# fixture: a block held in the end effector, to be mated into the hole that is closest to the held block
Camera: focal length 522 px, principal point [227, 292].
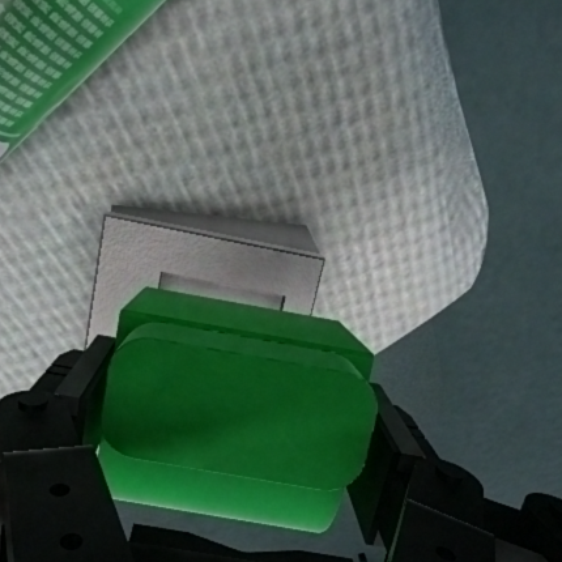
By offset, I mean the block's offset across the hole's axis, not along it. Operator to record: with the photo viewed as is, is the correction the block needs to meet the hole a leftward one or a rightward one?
Leftward
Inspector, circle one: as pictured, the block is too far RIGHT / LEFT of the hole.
Right
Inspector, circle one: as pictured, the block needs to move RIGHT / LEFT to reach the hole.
Left
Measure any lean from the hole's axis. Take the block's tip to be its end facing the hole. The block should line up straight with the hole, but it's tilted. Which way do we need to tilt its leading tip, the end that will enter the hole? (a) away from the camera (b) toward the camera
b
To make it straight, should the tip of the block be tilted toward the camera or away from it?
The tip should be tilted 4.2° toward the camera.
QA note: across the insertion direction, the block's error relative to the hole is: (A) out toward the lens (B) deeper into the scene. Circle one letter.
A
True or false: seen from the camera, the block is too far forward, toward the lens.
True
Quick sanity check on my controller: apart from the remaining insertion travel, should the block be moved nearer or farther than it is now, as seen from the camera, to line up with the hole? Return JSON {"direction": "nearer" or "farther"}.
{"direction": "farther"}
